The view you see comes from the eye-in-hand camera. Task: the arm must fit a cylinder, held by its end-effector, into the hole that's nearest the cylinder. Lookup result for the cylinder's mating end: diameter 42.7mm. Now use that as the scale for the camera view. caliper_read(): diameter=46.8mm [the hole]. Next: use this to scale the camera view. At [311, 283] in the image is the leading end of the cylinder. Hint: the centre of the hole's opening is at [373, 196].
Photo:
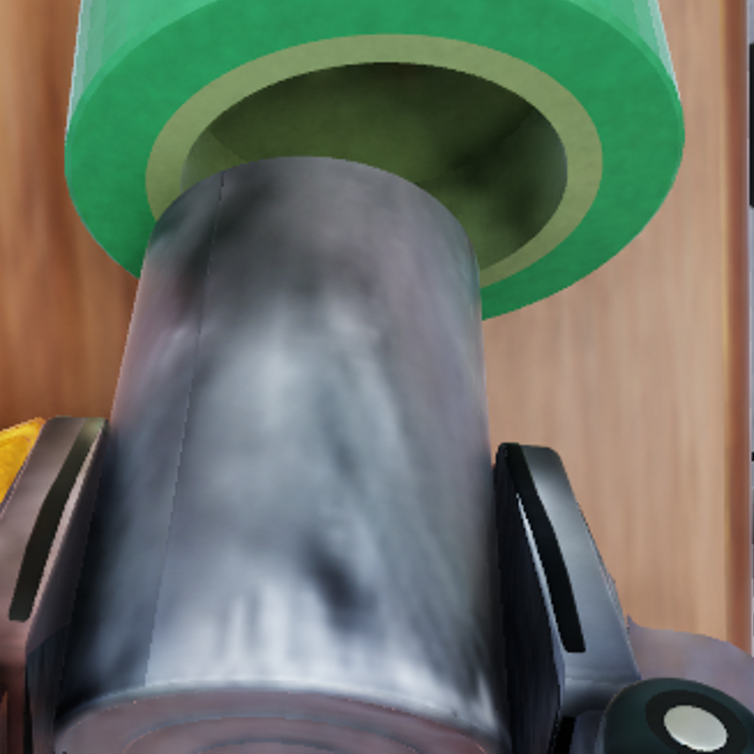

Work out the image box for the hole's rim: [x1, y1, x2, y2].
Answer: [181, 62, 567, 294]
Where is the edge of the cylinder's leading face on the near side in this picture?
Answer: [304, 155]
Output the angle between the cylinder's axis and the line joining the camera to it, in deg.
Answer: 48 deg
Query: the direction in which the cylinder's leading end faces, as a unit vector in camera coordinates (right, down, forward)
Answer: [0.04, -0.77, 0.64]
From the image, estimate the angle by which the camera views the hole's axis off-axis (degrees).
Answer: 54 deg
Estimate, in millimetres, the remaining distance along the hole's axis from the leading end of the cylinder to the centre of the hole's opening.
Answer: 6 mm
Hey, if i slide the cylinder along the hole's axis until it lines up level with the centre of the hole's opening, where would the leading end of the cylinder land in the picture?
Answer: [310, 246]
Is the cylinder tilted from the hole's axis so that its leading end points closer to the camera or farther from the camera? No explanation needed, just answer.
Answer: Farther
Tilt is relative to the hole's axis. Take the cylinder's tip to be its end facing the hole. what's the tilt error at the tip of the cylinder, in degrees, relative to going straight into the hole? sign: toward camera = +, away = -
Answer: -11°
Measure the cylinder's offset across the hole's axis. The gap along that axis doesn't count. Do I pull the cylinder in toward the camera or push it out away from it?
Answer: Pull it in toward the camera, 11 mm.
